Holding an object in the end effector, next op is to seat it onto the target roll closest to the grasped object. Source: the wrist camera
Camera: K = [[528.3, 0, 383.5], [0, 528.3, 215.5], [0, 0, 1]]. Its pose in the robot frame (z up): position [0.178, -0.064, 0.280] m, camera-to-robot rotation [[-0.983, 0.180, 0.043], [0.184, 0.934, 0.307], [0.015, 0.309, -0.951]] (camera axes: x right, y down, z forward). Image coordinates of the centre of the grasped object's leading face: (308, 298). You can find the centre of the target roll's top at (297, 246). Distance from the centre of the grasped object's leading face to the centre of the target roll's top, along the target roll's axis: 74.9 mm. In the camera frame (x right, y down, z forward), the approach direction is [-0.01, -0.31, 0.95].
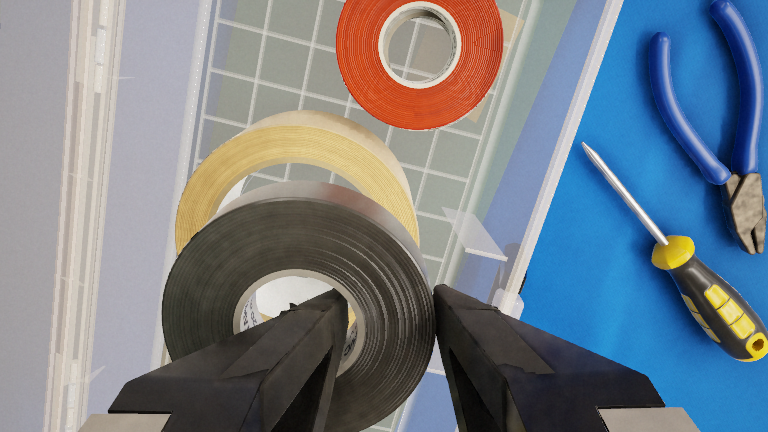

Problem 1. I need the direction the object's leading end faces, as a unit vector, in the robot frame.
[-0.01, 0.01, -1.00]

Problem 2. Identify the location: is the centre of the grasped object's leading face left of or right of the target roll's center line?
Right

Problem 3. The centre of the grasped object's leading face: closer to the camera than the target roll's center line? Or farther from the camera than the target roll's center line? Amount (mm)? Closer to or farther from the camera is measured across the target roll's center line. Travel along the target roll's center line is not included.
Closer, 16 mm

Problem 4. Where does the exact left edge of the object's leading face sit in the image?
(187, 261)

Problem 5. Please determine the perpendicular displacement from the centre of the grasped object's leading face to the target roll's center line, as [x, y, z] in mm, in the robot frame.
[16.2, 8.7, 0.0]

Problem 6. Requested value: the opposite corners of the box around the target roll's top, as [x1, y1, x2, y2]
[174, 123, 419, 352]

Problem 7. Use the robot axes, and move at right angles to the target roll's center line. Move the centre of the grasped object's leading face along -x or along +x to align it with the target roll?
+x

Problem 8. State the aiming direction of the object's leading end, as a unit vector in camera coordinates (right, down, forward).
[0.00, -0.30, 0.95]

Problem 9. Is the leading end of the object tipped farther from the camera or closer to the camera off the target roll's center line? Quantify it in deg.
0°

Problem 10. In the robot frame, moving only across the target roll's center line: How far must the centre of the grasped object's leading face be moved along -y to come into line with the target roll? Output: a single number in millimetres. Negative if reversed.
-9

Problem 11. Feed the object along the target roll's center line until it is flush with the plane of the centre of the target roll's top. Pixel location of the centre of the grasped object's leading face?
(328, 222)

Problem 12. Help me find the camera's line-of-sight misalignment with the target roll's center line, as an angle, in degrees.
23°

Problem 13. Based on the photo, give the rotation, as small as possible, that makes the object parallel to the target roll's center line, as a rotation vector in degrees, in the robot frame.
[0, -1, 0]

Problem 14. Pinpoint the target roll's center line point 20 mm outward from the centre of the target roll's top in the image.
(291, 263)

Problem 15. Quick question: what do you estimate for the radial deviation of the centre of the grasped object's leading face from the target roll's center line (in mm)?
18 mm
